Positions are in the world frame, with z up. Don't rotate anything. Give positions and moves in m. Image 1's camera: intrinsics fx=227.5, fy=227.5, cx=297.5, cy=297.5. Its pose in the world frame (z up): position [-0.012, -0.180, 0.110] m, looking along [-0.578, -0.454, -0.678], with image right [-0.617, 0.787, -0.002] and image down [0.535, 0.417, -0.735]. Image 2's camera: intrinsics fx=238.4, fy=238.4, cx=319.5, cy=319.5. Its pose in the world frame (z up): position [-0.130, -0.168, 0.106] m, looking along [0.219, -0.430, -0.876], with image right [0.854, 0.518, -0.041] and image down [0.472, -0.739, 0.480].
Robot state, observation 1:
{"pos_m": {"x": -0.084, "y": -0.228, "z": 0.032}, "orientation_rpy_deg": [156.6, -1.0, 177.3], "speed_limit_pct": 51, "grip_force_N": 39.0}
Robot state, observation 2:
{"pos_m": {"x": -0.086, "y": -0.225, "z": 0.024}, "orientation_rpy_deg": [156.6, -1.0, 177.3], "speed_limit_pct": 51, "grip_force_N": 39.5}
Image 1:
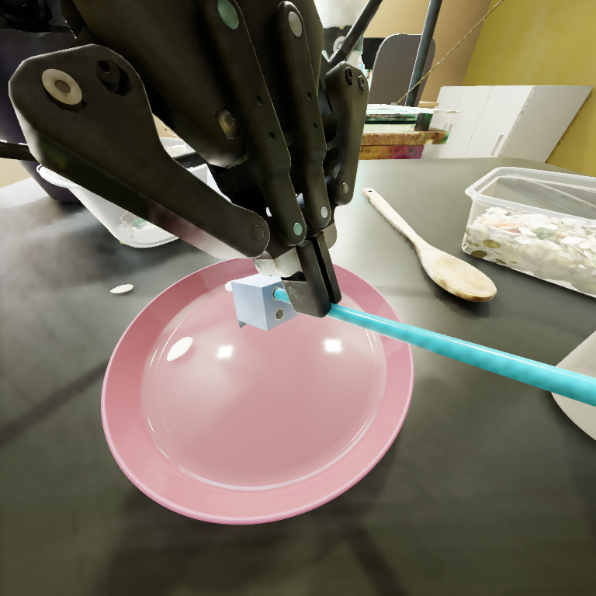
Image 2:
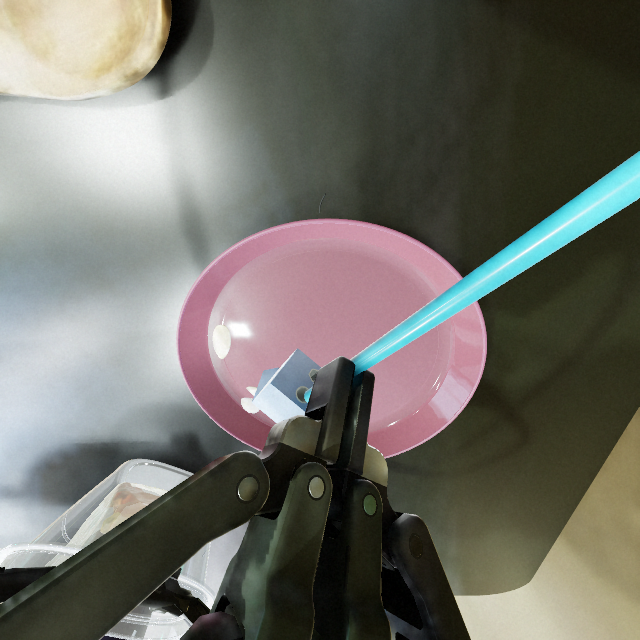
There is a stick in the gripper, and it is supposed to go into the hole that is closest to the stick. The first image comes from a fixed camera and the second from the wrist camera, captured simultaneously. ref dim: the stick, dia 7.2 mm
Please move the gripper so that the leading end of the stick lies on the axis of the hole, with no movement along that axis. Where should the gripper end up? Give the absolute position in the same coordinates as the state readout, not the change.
{"x": -0.088, "y": -0.224, "z": 0.022}
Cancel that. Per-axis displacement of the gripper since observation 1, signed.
{"x": -0.002, "y": 0.003, "z": -0.008}
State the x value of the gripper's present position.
-0.086
